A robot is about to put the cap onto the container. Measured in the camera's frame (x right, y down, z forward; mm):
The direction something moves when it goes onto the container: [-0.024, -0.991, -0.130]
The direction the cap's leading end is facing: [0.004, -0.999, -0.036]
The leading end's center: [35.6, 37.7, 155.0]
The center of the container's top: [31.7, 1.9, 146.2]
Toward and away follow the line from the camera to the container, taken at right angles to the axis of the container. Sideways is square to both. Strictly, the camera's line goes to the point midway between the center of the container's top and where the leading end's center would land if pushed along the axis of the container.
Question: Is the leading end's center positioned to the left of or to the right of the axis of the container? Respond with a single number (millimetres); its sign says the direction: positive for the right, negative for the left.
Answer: 2.1

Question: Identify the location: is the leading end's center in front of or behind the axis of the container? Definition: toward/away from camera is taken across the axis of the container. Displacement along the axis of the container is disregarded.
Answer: behind

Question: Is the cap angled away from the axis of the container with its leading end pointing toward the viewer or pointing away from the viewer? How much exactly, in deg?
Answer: 6° away
